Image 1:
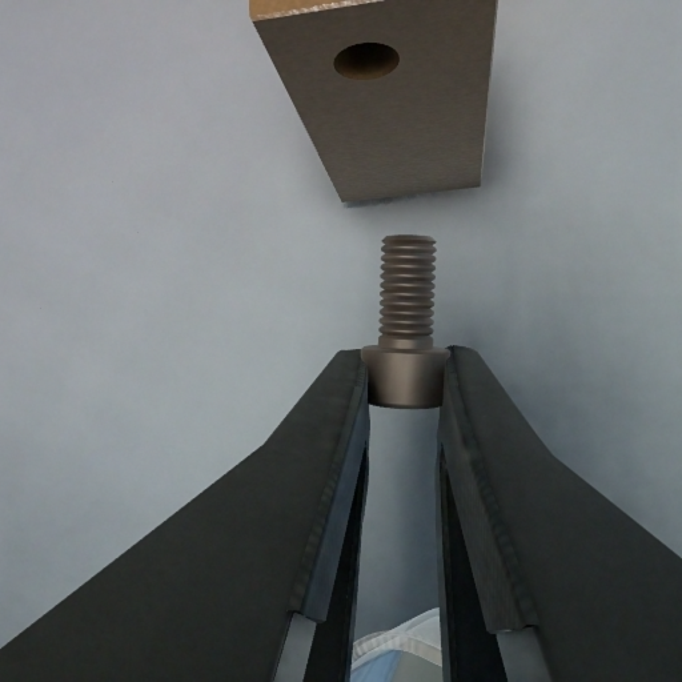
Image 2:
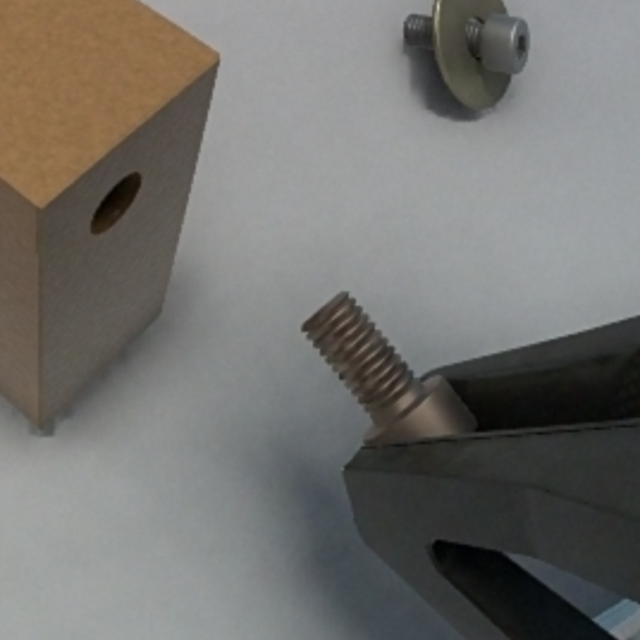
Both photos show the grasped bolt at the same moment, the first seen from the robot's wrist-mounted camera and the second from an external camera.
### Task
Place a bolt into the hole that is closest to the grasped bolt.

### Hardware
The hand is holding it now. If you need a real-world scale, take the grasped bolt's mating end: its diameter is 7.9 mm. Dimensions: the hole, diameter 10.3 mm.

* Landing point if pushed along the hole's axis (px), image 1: (395, 44)
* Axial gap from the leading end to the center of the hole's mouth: 30 mm

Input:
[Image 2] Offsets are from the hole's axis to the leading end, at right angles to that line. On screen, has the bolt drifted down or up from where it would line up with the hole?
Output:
Up

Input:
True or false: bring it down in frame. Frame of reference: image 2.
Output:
True

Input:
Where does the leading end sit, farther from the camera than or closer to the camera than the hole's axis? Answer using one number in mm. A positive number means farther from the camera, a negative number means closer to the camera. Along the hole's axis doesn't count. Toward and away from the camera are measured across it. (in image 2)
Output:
-1
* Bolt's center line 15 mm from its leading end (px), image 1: (405, 341)
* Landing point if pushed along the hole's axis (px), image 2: (142, 167)

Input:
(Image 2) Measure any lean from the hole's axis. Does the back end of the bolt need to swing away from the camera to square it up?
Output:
No

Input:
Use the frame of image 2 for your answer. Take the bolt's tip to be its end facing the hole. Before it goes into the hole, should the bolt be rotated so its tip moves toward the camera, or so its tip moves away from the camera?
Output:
It should be rotated so its tip moves away from the camera.
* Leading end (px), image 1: (409, 236)
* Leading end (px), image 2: (322, 307)
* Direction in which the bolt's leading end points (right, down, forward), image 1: [0.02, -1.00, -0.07]

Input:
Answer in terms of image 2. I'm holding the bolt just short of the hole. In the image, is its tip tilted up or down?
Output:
Up
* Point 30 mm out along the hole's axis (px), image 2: (292, 345)
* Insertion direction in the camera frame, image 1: [-0.05, -0.99, 0.15]
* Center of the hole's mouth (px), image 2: (116, 203)
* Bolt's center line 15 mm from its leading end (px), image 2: (396, 400)
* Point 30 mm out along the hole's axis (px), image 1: (377, 247)
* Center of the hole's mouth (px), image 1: (366, 62)

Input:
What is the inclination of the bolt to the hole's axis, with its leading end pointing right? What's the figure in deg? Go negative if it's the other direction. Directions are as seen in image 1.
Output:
5

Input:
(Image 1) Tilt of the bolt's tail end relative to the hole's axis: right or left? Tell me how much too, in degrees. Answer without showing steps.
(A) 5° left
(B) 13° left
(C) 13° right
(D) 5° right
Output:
A

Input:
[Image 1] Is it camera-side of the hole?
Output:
Yes.

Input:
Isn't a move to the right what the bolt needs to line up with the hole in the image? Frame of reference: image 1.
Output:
No

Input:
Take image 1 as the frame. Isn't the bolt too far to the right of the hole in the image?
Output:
Yes
